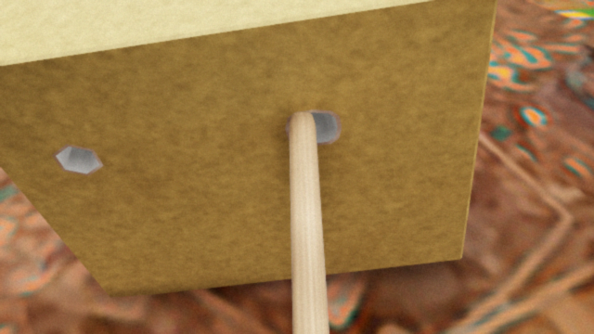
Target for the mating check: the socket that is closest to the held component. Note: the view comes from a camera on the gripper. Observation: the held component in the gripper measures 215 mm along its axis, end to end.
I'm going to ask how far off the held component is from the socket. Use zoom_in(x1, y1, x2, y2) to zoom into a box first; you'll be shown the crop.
zoom_in(250, 30, 410, 190)
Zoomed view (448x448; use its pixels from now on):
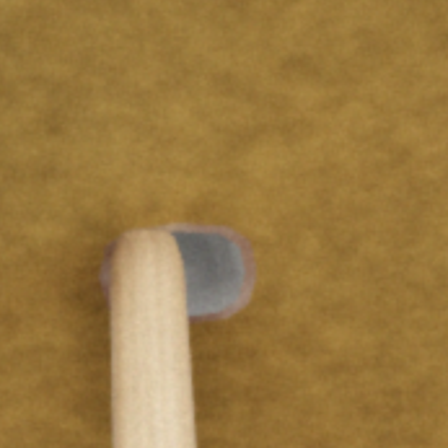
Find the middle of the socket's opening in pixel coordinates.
(178, 275)
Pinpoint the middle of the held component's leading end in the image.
(146, 249)
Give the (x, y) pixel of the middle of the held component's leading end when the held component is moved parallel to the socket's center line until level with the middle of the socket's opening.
(146, 247)
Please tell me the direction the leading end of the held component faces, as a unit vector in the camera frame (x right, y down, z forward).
[-0.02, -0.75, 0.66]
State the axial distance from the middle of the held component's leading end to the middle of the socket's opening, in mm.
0 mm
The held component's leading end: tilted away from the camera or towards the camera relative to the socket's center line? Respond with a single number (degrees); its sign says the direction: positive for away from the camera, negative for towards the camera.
0.5
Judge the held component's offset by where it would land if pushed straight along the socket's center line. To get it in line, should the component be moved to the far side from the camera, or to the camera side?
To the far side from the camera, 3 mm.
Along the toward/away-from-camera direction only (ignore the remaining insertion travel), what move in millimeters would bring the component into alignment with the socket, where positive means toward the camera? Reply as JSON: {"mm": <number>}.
{"mm": -3}
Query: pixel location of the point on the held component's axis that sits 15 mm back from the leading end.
(152, 412)
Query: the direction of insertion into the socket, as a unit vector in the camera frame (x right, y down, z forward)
[-0.05, -0.76, 0.65]
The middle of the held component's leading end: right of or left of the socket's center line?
Left
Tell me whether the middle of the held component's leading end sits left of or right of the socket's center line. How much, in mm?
Left, 2 mm
